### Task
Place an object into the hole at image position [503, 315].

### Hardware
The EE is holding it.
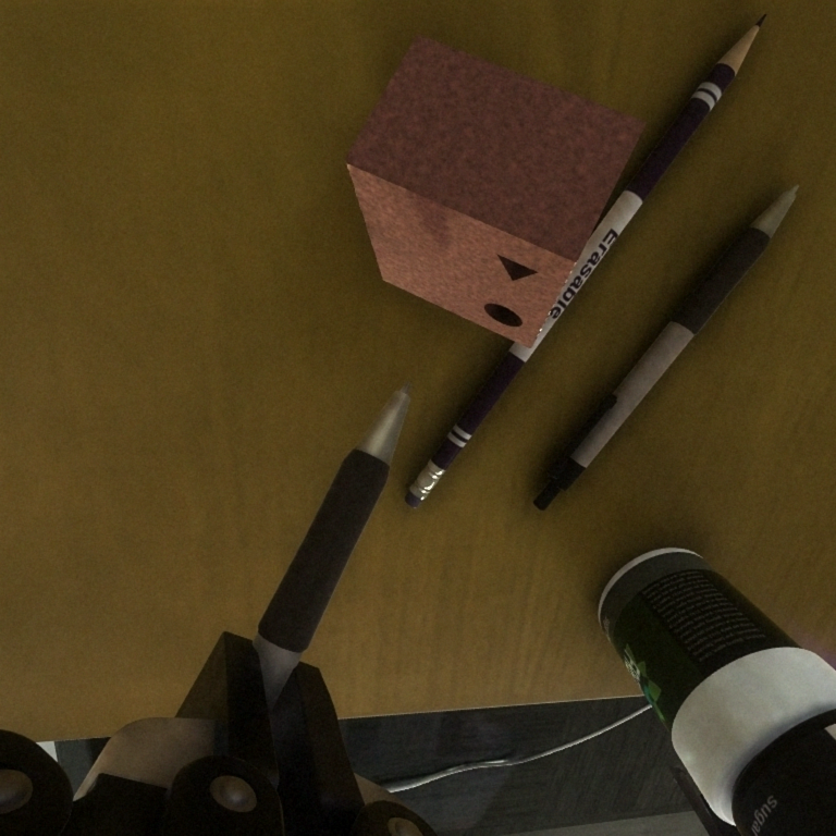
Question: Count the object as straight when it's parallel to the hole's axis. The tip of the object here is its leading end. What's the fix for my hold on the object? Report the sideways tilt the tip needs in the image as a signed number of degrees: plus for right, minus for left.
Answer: 2°
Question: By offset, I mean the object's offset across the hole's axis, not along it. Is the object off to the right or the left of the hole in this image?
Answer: The left
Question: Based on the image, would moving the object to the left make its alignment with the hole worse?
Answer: Yes
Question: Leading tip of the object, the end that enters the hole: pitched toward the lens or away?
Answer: Away
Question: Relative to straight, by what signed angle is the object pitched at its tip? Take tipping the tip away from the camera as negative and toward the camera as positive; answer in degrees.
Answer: -9°
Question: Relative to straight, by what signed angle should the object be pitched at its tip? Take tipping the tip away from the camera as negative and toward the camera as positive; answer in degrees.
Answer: +9°
